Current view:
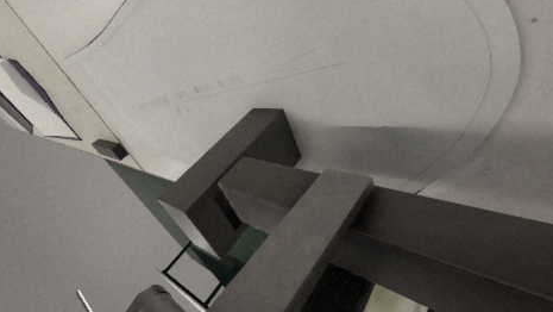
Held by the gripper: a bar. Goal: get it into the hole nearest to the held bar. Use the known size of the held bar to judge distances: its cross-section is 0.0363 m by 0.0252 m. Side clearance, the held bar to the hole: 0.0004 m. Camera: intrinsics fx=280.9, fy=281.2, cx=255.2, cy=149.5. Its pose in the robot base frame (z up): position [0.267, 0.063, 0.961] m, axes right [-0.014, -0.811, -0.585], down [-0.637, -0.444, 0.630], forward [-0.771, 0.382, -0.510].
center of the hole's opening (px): (236, 202)
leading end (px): (241, 189)
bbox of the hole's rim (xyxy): [213, 173, 255, 231]
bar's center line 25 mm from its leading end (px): (269, 198)
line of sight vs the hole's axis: 45.6 degrees
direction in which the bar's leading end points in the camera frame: [-0.70, -0.13, 0.71]
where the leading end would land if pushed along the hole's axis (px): (219, 182)
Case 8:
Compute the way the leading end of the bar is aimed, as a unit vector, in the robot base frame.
[-0.45, 0.89, -0.03]
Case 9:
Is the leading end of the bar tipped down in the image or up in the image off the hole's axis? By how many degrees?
1.4 degrees up
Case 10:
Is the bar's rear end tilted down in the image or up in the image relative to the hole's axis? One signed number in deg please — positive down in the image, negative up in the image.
1.4
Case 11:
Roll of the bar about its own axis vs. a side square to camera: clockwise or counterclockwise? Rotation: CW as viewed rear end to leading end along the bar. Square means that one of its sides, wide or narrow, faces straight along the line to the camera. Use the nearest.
clockwise
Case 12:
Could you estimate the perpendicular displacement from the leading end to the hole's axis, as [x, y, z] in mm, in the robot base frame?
[-21.6, -10.7, -2.8]
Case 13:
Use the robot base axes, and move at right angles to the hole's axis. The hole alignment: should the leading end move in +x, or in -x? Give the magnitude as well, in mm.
21.6 mm -x
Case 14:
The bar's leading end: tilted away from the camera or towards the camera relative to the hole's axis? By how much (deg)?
1.4 degrees away
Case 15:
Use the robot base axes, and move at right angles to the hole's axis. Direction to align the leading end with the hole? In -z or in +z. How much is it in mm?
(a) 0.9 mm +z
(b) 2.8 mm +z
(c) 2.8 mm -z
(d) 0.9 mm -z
c
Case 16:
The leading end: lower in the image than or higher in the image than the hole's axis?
higher
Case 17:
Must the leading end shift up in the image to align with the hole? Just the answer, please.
no
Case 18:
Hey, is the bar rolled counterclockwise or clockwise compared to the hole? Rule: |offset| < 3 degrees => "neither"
neither
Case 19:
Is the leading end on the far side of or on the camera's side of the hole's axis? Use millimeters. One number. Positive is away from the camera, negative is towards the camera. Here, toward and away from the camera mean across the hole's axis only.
-22.2
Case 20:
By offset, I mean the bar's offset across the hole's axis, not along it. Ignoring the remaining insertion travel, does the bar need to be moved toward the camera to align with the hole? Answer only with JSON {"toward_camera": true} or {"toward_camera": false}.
{"toward_camera": false}
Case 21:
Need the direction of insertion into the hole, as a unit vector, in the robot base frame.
[-0.44, 0.90, 0.00]
